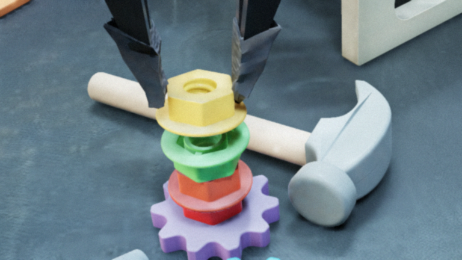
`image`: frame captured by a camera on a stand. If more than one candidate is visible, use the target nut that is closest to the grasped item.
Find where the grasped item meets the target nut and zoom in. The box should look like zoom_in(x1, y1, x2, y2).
zoom_in(140, 40, 290, 190)
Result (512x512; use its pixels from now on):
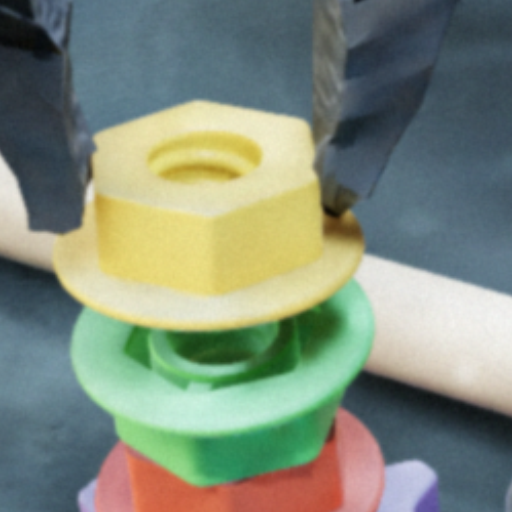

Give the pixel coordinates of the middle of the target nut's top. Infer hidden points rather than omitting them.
(221, 327)

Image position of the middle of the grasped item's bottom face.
(209, 254)

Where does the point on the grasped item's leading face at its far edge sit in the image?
(198, 182)

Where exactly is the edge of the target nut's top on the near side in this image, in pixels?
(235, 426)

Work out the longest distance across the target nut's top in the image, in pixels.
306

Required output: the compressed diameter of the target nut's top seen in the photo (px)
190

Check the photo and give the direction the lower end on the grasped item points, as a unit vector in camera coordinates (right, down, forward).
[0.03, 0.86, 0.51]

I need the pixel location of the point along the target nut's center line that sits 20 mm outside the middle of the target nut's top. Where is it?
(203, 185)

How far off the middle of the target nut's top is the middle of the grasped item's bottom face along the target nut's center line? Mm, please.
10.8 mm

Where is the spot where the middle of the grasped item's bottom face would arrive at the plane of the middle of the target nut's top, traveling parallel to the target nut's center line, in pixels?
(219, 329)

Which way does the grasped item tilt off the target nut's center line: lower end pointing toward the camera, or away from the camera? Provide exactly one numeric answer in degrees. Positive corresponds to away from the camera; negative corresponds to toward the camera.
-8

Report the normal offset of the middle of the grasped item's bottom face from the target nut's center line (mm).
0.5
